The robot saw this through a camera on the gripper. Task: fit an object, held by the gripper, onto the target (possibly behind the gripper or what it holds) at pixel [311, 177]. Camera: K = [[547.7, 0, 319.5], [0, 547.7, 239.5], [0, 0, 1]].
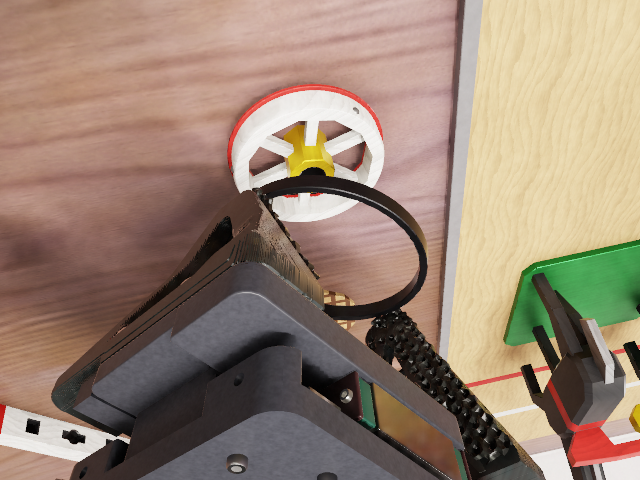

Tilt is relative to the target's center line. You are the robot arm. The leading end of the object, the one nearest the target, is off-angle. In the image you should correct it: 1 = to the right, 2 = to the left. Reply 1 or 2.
2
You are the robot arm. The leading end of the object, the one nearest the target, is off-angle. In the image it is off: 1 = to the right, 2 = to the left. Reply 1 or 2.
1
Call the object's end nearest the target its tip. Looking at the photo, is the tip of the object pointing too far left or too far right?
It's pointing too far right.
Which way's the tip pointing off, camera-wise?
Away from the camera.
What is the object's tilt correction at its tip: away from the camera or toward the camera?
The tip needs 5° toward the camera.
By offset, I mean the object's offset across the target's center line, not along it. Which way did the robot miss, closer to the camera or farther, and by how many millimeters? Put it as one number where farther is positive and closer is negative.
-5.5 mm
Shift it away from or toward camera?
Away
